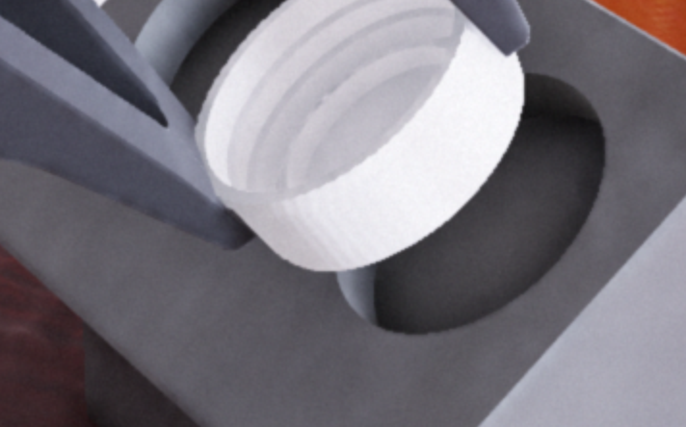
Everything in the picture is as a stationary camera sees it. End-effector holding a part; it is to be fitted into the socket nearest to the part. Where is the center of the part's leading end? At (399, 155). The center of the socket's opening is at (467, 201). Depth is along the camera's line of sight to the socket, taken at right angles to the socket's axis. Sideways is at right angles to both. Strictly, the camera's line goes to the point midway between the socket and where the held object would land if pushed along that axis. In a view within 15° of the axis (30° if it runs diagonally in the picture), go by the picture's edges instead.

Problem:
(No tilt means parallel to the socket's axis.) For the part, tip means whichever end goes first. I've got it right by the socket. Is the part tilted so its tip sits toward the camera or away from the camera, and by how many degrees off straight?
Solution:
Tip toward the camera, 6°
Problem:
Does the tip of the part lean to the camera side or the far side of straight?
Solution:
It leans to the camera side, by 6°.
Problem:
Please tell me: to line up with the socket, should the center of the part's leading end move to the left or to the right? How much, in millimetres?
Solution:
2.1 mm right
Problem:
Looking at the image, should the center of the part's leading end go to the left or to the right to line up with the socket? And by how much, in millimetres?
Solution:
2.1 mm right
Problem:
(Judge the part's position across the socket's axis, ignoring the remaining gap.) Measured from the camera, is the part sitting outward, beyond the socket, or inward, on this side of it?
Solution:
Inward
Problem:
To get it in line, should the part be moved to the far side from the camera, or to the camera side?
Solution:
To the far side from the camera, 1.7 mm.
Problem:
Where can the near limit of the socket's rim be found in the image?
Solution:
(540, 279)
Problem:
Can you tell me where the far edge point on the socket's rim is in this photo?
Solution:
(399, 128)
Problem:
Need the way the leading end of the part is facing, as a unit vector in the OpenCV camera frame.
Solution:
[0.55, 0.61, 0.58]
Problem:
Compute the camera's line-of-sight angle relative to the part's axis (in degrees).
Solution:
56
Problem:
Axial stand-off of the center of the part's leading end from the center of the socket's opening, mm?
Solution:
12.8 mm
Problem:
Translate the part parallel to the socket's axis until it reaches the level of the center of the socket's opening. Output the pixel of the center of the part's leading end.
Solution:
(460, 221)
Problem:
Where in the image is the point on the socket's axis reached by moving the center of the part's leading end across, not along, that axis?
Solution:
(406, 135)
